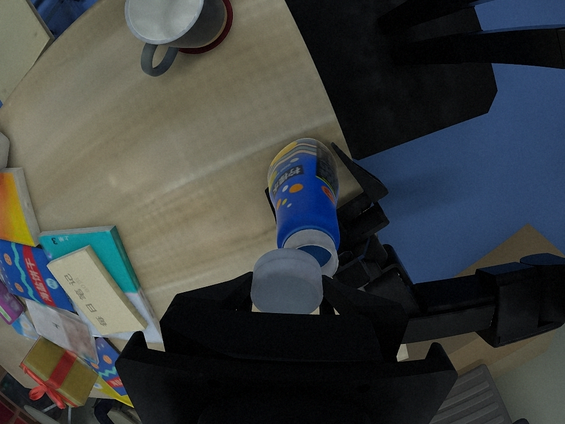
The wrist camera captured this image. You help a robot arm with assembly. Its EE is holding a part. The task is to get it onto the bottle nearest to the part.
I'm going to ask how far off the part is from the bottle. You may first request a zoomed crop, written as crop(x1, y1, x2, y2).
crop(200, 190, 380, 370)
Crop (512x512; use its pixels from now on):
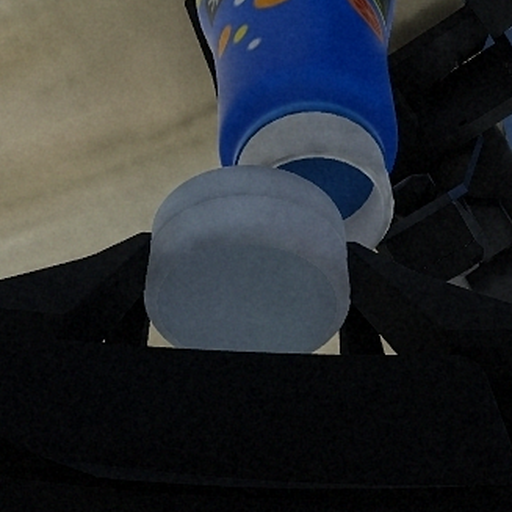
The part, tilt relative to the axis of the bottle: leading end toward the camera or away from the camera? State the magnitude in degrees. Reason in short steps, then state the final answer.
If it were straight, the part would be seen about 39° from end-on
It's seen about 43° from end-on
Its rear end leans 43 - 39 = 4° away from the camera, so its leading end points toward the camera
Final answer: toward, 4°
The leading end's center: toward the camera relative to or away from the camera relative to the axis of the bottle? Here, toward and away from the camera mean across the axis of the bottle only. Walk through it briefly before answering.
Leading end at (248, 238), bottle at (314, 216)
Gap along the axis ≈ 5.8 mm
Pushed straight on, it lands at (248, 222)
Its miss has a component of 4.9 px away from the camera
Scale that way ≈ 3.65 px/mm
Offset = 4.9 / 3.65 = 1.3 mm
Final answer: away
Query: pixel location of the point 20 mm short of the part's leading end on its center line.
(246, 308)
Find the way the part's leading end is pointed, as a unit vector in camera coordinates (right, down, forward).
[0.03, -0.51, 0.86]
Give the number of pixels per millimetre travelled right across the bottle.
4.6
